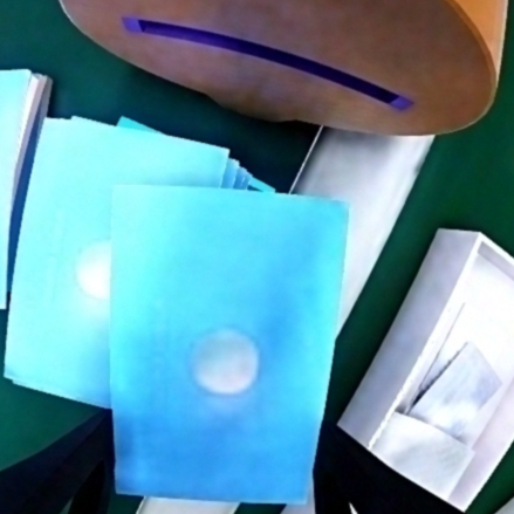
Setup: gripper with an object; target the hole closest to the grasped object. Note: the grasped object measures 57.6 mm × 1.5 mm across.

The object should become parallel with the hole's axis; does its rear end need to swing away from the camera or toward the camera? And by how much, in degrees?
Away, 1°
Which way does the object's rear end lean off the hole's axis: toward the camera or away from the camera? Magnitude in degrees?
Toward, 1°
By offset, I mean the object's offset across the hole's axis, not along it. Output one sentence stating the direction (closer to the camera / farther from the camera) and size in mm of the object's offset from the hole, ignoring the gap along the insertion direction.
The object is 5 mm farther from the camera.
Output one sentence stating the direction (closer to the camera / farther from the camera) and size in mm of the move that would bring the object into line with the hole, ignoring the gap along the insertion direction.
Move it 5 mm closer to the camera.
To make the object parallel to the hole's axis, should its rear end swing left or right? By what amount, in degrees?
Left, 12°
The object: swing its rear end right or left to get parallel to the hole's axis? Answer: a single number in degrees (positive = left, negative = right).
12
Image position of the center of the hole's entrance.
[270, 54]
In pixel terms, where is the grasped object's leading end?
[232, 189]
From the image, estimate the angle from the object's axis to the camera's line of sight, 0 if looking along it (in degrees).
84°
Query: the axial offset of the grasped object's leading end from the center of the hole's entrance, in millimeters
35 mm
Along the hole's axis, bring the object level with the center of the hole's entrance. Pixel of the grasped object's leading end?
[270, 61]
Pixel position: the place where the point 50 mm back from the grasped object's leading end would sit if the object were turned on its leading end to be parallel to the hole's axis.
[180, 380]
